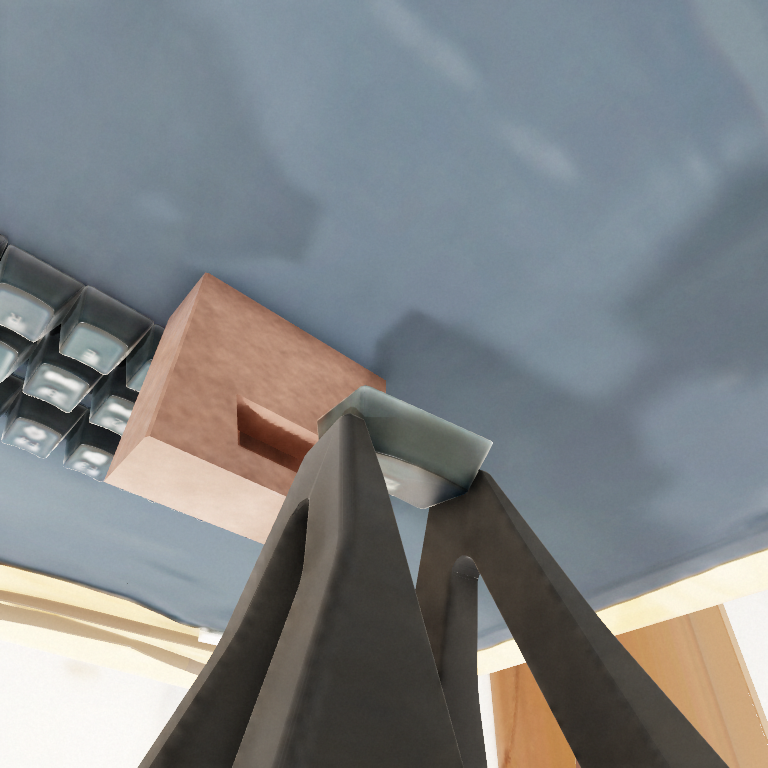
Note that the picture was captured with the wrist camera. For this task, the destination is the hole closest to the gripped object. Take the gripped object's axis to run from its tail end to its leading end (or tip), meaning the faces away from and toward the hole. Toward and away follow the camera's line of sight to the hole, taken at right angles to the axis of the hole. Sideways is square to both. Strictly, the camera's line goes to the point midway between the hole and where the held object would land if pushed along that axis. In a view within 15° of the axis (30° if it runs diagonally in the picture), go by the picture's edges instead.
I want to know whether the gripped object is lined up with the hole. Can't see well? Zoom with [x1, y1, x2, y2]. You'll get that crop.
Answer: [130, 310, 560, 740]
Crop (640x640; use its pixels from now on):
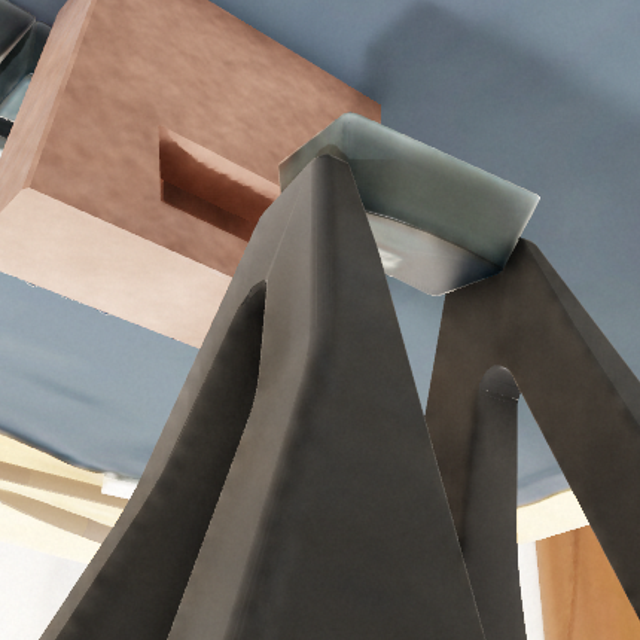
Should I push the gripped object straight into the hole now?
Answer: No. Swing the gripped object's tail end 13° away from the viewer, pivoting on its leading end. Shift the gripped object 14.1 mm toward the top of the picture and 8.7 mm away from the viewer. Then slide it straight in.
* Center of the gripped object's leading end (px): (364, 237)
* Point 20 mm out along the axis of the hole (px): (322, 134)
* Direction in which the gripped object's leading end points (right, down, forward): [-0.53, 0.42, 0.73]
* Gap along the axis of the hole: 22.3 mm
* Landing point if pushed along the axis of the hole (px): (262, 306)
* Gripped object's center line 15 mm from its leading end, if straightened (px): (446, 182)
